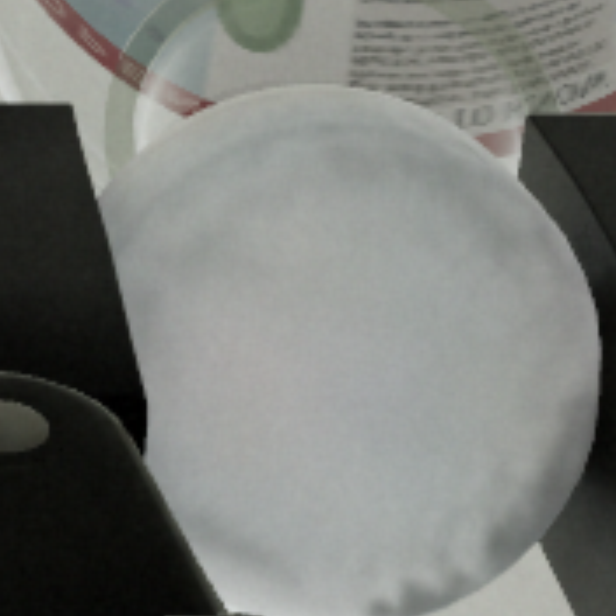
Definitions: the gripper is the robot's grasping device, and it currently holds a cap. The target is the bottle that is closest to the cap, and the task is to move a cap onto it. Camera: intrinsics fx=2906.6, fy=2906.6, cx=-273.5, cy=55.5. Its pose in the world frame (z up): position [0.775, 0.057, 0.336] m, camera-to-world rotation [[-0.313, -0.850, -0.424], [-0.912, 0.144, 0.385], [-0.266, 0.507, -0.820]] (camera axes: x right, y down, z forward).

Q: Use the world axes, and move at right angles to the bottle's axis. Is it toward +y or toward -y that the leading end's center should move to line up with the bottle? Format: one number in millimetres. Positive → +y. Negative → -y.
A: 0.4

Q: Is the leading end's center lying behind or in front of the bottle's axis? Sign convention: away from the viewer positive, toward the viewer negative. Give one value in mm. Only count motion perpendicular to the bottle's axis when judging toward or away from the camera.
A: 0.4

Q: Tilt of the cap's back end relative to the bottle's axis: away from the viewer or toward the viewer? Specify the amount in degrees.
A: toward, 22.8 deg

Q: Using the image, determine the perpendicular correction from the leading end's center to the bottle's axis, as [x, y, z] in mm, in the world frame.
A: [0.6, 0.4, 0.0]

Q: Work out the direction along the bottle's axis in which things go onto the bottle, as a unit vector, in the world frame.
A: [0.00, 0.00, -1.00]

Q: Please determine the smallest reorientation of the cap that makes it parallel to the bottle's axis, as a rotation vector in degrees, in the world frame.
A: [-20, -16, 0]

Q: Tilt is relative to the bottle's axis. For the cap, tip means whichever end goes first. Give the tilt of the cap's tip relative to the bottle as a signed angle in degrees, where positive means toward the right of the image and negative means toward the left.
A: -12.3°

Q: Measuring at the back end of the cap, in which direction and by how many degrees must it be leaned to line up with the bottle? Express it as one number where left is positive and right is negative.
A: +12.3°

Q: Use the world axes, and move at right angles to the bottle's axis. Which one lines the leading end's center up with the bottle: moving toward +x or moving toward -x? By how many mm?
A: +x, 0.6 mm

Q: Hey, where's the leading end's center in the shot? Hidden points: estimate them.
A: [306, 332]

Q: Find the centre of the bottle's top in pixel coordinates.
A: [312, 243]

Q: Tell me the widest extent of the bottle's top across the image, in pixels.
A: 394 px

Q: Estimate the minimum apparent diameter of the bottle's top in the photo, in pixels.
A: 314 px

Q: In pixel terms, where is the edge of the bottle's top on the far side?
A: [285, 395]

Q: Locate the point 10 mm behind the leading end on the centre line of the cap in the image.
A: [339, 383]

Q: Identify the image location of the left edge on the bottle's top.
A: [119, 207]

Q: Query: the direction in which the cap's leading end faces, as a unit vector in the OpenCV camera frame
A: [0.02, -0.17, 0.98]

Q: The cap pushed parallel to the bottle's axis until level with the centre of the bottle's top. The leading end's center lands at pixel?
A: [320, 250]

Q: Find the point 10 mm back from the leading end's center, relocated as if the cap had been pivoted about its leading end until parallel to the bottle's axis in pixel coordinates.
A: [286, 442]

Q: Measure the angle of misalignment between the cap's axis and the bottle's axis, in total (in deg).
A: 25.8 deg
